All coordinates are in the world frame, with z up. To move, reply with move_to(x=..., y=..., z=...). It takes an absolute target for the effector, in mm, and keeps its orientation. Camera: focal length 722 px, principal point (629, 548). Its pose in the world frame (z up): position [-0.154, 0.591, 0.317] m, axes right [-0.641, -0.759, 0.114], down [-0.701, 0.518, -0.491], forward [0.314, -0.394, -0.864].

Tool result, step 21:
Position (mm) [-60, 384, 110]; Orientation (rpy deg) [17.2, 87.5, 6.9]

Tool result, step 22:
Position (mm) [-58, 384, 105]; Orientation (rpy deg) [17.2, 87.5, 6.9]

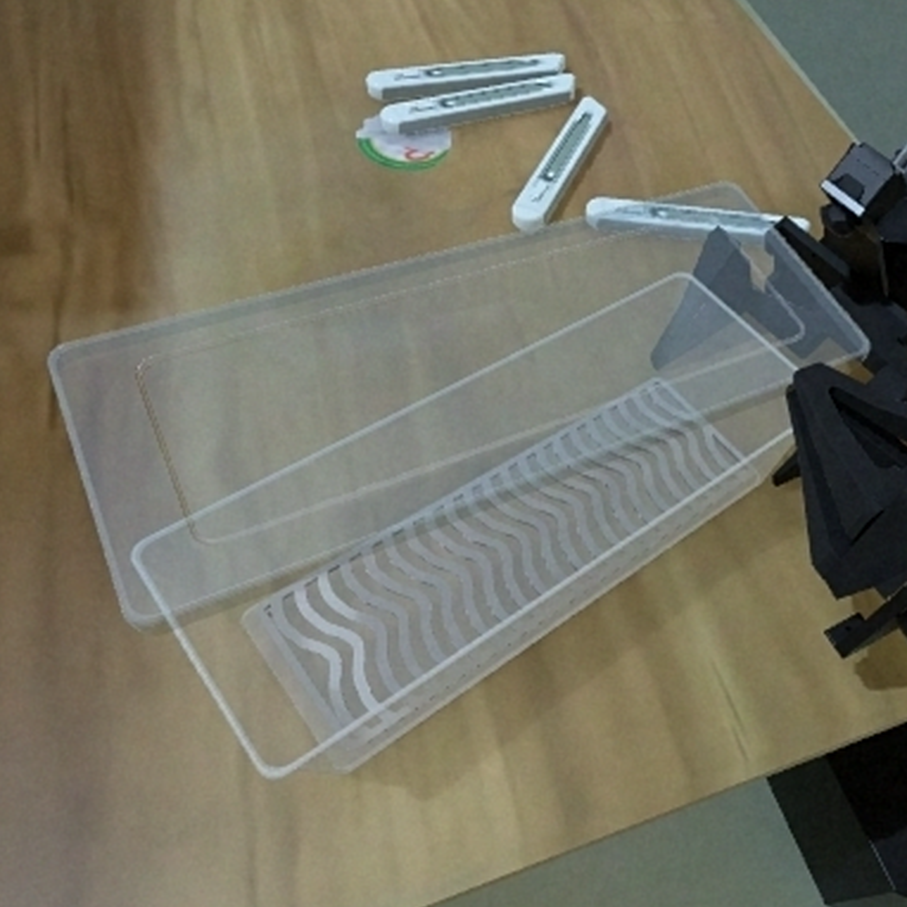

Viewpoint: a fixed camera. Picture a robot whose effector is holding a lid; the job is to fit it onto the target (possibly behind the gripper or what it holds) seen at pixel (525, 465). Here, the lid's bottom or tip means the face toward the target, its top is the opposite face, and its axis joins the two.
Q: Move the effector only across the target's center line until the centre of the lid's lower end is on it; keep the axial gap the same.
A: move_to(x=-79, y=390, z=105)
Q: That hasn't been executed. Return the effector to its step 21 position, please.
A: move_to(x=-60, y=384, z=110)
